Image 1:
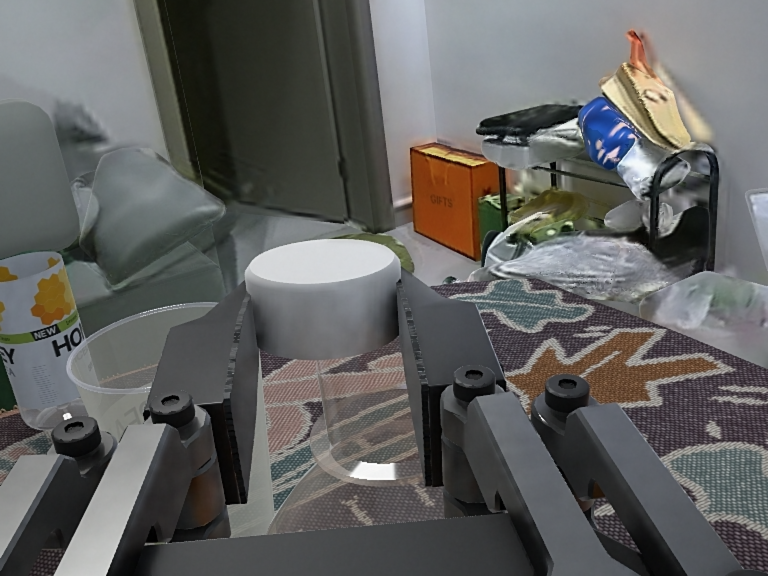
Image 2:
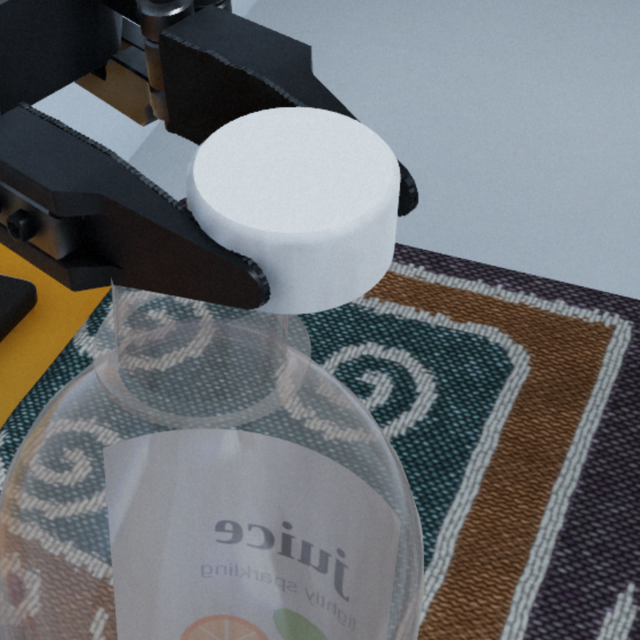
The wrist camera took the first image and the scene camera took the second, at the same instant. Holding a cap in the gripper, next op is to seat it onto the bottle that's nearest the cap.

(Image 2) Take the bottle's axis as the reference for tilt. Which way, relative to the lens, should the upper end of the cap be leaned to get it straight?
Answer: Away from the lens
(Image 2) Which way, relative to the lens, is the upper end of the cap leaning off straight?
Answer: Toward the lens
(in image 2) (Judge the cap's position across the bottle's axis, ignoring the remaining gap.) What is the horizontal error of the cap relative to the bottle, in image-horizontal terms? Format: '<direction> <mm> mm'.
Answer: right 14.7 mm
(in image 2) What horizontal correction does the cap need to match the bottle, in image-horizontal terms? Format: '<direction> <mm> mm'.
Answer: left 14.7 mm
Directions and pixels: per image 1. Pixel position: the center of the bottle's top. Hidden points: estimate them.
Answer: x=395, y=423
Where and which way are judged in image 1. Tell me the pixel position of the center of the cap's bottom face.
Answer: x=327, y=328
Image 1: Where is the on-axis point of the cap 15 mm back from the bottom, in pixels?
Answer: x=322, y=261
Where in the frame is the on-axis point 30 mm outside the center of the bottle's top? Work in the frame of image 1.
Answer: x=378, y=295
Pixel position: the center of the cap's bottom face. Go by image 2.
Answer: x=290, y=243
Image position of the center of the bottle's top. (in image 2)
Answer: x=199, y=343
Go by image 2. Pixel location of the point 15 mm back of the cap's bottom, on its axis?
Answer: x=292, y=169
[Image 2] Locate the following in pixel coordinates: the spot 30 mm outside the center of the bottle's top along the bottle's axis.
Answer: x=197, y=198
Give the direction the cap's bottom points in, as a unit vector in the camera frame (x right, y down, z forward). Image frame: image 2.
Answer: [0.10, 0.67, 0.74]
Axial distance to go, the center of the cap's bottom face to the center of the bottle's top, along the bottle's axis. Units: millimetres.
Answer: 20.2 mm
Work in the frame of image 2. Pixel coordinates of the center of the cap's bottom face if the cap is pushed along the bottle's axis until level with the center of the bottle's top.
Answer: x=287, y=338
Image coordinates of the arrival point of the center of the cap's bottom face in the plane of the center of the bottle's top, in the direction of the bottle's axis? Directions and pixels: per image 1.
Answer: x=340, y=409
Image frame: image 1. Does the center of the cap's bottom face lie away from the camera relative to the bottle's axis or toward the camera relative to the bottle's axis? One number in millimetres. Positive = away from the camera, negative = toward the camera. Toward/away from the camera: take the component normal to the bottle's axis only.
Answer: 9.4
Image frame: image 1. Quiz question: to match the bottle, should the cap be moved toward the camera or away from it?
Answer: Toward it
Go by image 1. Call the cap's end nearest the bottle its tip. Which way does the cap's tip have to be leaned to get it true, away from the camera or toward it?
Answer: Away
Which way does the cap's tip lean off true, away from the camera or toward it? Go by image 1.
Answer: Toward
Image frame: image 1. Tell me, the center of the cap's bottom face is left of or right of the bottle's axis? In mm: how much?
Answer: left, 11.4 mm
